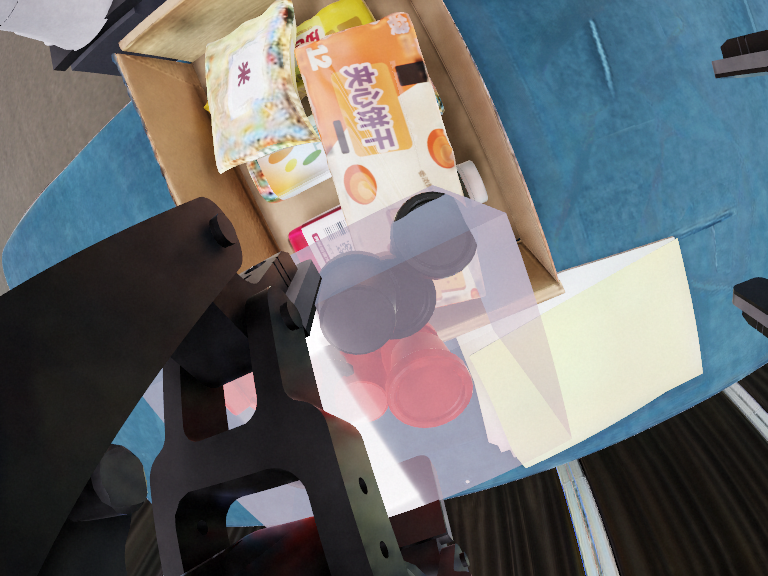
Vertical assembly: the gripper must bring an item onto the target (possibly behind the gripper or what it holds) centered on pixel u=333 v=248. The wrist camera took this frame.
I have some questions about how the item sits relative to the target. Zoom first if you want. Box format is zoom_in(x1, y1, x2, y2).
zoom_in(160, 90, 580, 510)
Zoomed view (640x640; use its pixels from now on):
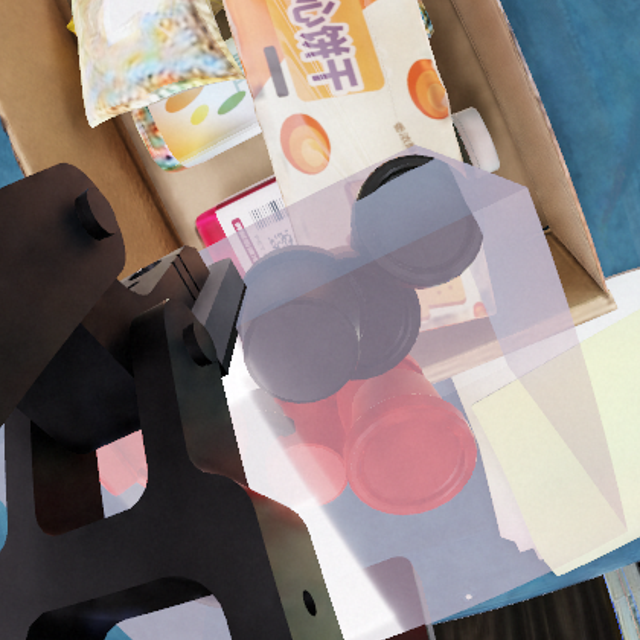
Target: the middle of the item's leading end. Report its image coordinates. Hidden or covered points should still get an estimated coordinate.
(307, 338)
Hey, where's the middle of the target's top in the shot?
(263, 241)
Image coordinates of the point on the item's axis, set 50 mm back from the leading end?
(312, 423)
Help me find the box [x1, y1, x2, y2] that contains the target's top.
[199, 178, 320, 296]
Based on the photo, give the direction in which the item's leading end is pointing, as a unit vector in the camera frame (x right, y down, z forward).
[-0.07, -0.33, 0.94]
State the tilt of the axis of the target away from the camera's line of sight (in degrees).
19.9°
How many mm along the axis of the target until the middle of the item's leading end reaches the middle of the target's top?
Unclear from this far: roughly 140 to 175 mm. A closer look would settle it.
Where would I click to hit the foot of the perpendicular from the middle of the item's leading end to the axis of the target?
(153, 362)
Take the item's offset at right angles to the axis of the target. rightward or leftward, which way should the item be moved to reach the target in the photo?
leftward
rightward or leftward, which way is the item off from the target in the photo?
rightward
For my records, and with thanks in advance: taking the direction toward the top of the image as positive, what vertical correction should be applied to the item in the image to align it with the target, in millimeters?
-11.6 mm
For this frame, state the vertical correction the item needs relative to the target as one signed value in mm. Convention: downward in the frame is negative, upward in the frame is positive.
-11.6 mm
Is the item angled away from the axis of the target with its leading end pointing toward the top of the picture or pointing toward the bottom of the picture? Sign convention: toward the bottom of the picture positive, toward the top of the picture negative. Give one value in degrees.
0.8
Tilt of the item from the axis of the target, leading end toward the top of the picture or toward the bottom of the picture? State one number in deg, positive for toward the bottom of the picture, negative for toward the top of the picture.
0.8
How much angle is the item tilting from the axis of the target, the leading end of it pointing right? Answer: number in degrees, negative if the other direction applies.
-10.4
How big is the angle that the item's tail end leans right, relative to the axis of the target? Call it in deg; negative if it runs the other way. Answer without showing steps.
10.4
